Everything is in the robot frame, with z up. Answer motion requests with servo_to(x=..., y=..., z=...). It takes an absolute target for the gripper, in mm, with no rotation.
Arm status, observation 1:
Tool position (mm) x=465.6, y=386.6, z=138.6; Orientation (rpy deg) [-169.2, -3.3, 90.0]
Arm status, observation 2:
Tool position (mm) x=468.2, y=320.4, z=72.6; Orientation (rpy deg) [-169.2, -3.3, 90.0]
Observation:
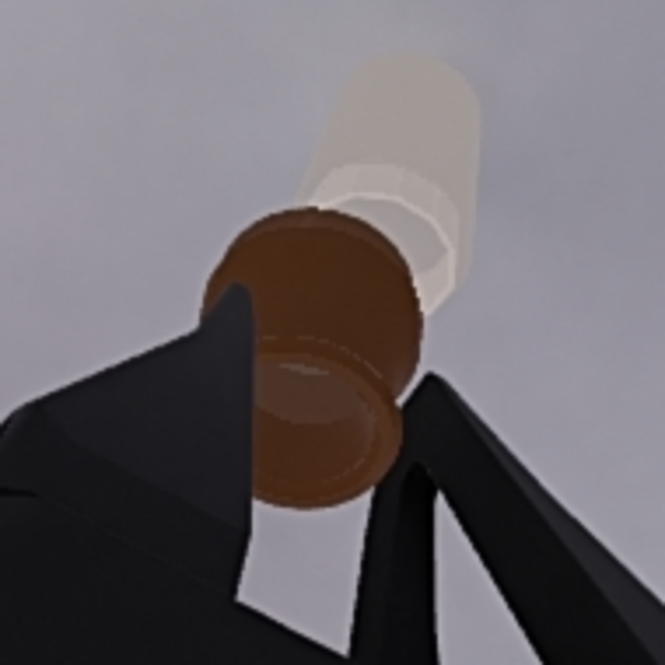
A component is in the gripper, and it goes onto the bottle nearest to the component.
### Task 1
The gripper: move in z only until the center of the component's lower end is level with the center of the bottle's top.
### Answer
servo_to(x=468.2, y=320.4, z=54.5)
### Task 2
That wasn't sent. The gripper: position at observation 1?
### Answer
x=465.6, y=386.6, z=138.6
